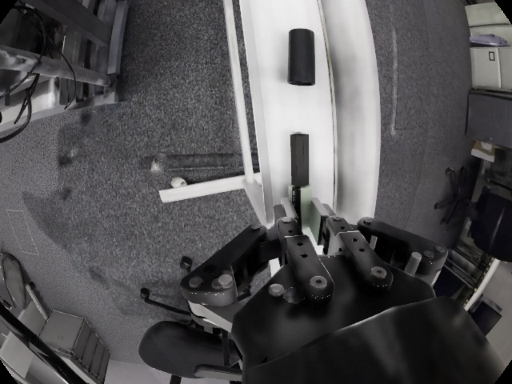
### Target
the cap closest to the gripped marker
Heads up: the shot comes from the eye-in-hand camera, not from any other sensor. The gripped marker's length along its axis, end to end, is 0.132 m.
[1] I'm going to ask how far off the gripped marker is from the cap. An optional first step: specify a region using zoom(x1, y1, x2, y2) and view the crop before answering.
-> zoom(180, 40, 360, 220)
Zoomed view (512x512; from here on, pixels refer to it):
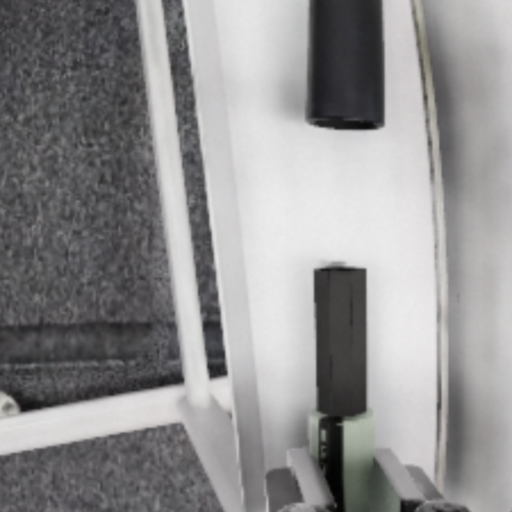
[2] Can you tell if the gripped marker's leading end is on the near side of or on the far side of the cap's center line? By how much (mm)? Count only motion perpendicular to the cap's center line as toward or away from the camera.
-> Unclear from this view: probably between 1.0 mm to the near side and 13.0 mm to the far side. I'd look again from closer, or from another side.
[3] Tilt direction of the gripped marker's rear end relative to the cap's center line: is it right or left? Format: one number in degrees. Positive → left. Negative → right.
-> -4.8
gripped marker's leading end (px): (339, 268)
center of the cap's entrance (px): (345, 124)
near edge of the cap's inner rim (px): (345, 119)
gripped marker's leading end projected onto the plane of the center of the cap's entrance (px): (344, 126)
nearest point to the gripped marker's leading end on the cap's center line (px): (340, 269)
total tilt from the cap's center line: 4.8 deg
